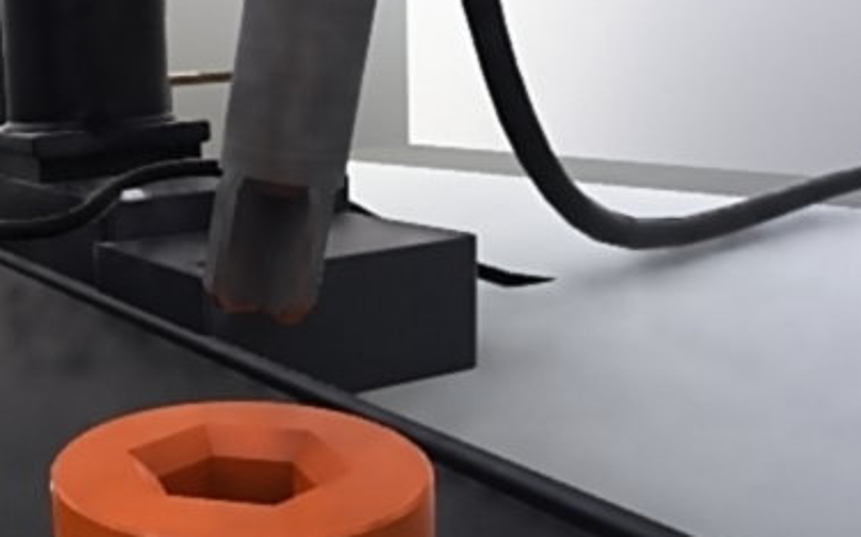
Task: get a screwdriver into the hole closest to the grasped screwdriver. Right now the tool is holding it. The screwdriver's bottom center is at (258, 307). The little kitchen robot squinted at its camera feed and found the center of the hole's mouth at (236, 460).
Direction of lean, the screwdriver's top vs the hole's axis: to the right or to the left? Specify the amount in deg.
11.0° right
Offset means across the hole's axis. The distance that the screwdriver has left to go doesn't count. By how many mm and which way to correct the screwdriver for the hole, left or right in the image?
2.1 mm left
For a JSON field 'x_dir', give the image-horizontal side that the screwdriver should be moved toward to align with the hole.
left
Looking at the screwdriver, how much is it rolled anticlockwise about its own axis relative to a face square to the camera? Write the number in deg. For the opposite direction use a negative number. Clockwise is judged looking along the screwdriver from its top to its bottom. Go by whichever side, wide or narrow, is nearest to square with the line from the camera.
-3.3
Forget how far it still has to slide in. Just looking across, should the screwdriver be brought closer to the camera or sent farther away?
closer
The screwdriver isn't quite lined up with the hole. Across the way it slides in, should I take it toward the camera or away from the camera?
toward
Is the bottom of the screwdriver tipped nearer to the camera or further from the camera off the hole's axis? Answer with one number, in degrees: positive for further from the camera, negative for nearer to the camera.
1.0
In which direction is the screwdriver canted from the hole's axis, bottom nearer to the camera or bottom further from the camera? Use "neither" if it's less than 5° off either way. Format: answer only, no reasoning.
neither
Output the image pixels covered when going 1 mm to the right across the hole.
13.5
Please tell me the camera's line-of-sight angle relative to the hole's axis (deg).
68.6
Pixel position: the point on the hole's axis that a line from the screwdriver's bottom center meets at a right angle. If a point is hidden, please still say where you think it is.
(230, 311)
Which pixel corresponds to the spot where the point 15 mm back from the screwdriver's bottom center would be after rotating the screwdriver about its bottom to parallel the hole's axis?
(250, 104)
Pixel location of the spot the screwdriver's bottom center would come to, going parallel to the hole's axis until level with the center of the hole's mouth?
(263, 456)
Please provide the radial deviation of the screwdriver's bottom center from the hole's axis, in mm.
2.2
